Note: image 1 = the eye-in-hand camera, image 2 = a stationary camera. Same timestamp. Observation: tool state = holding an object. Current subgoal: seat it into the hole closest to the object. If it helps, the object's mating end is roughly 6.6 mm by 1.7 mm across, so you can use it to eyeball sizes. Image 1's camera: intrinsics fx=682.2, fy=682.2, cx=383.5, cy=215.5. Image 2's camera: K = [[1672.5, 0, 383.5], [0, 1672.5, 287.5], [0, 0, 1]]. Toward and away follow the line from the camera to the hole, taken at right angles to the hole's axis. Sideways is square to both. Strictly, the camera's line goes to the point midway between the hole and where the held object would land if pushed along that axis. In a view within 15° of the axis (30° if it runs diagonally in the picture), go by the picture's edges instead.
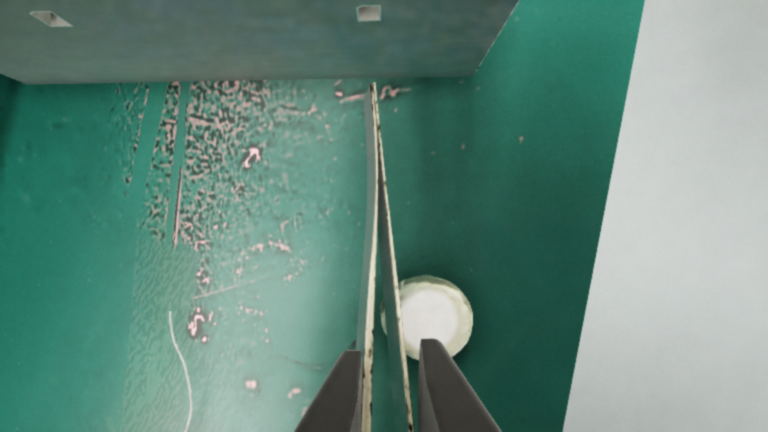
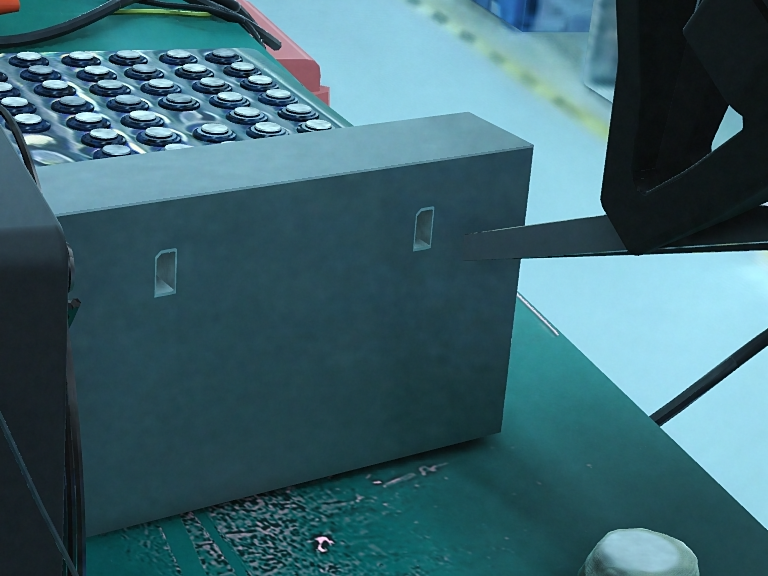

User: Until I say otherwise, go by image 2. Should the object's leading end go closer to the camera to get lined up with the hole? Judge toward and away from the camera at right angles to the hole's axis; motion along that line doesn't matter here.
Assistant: no

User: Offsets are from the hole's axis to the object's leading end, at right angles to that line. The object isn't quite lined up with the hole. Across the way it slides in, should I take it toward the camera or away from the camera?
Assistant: away

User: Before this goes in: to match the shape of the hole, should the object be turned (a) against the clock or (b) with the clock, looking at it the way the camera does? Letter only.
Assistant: a

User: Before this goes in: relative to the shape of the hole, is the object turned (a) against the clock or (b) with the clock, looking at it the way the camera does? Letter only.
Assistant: b

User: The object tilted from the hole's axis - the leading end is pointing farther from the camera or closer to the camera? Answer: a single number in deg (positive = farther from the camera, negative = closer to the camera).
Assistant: 12

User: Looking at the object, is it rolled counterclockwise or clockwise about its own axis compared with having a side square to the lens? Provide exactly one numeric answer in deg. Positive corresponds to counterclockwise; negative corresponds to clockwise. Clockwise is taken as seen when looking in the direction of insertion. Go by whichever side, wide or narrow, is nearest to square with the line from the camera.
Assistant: -8

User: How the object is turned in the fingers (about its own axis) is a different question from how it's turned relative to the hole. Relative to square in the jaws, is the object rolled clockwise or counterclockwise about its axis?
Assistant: clockwise

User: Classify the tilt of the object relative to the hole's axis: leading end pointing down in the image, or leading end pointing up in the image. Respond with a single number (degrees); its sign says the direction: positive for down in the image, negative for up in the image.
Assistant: 19

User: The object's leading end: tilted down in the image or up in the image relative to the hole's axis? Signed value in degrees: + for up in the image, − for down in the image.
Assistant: -19

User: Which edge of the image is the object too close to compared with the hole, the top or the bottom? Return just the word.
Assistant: top

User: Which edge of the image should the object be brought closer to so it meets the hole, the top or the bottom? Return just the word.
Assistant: bottom
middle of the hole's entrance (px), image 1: [368, 13]
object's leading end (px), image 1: [369, 89]
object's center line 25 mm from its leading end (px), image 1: [373, 198]
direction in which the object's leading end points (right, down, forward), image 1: [-0.04, -0.92, 0.40]
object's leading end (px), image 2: [463, 247]
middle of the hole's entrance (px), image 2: [423, 228]
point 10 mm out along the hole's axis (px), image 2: [447, 243]
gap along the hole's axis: 17 mm
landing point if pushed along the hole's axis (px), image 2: [423, 222]
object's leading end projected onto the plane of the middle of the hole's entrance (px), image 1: [368, 11]
